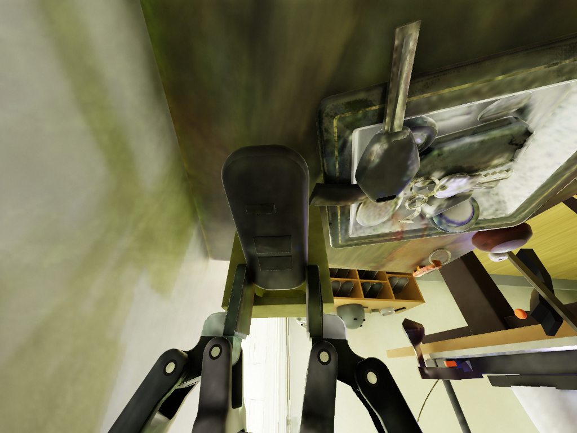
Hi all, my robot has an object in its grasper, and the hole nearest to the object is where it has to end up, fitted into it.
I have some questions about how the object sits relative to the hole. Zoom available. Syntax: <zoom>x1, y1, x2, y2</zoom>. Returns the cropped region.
<zoom>130, 80, 390, 340</zoom>
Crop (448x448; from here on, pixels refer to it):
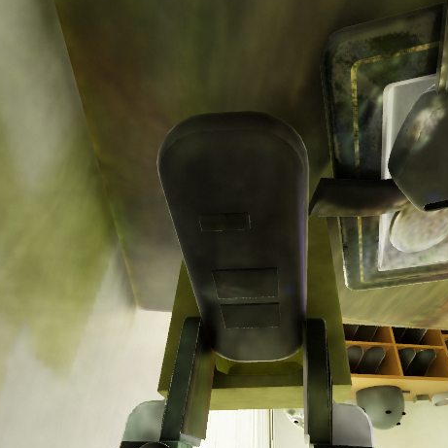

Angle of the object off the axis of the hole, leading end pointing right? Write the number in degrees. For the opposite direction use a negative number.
-3

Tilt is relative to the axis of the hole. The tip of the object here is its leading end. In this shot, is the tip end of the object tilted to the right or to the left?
It's tilted to the left.

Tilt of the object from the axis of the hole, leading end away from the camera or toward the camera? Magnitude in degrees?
toward, 11°

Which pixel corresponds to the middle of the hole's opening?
(260, 355)

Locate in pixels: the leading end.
(259, 352)

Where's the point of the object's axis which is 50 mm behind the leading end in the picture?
(246, 260)

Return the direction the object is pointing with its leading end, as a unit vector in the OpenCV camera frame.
[0.05, 0.77, 0.63]

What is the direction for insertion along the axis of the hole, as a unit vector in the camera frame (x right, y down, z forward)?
[0.05, 0.63, 0.78]

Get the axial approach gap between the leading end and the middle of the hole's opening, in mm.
3.5 mm

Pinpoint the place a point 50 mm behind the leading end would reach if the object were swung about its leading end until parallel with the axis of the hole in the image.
(244, 288)

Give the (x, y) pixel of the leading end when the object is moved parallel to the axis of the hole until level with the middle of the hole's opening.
(260, 355)

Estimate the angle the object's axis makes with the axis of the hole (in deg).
12°
